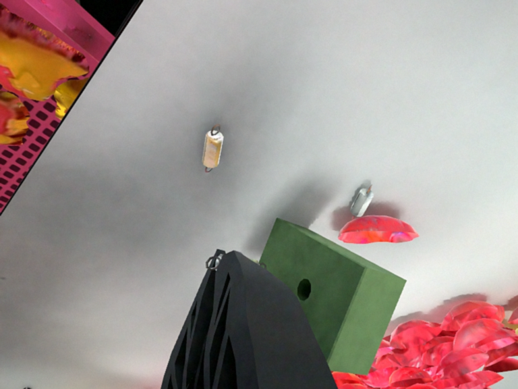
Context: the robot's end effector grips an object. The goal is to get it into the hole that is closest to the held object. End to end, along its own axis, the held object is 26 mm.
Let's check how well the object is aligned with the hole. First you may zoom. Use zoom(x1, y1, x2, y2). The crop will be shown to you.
zoom(140, 160, 350, 370)
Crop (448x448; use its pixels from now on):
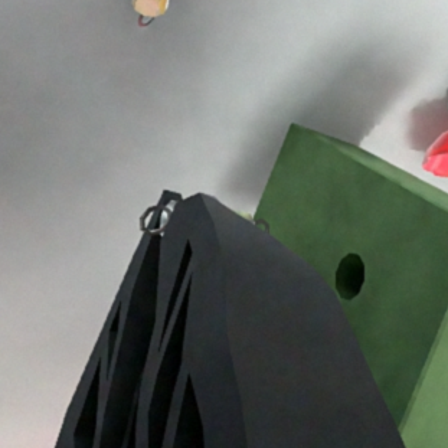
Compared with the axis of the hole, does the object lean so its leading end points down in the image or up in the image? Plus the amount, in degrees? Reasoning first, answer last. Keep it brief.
Leading end at (269, 234)
20 mm back along its center line: (174, 222)
If it were straight, that would be at (172, 208)
The difference has a component of 12.9 px down in the image
At about 6.0 px/mm, that's 12.9 / 6.0 = 2.2 mm
Its rear end leans asin(2.2 / 20) = 6° that way, so its leading end points up in the image
Answer: Up, 6°
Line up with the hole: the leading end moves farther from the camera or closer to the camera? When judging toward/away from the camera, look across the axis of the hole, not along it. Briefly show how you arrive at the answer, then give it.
Leading end at (269, 234), hole at (349, 276)
Gap along the axis ≈ 24.6 mm
Pushed straight in, it lands at (371, 262)
Its miss has a component of 19.0 px closer to the camera
Scale that way ≈ 3.12 px/mm
Offset = 19.0 / 3.12 = 6.1 mm
Answer: Farther
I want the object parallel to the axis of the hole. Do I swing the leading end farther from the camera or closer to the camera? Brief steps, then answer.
If it were straight, the object would be seen about 59° from end-on
It's seen about 54° from end-on
Its rear end leans 59 - 54 = 5° closer to the camera, so its leading end points farther from the camera
Answer: Closer
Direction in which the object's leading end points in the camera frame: [0.82, 0.23, 0.53]
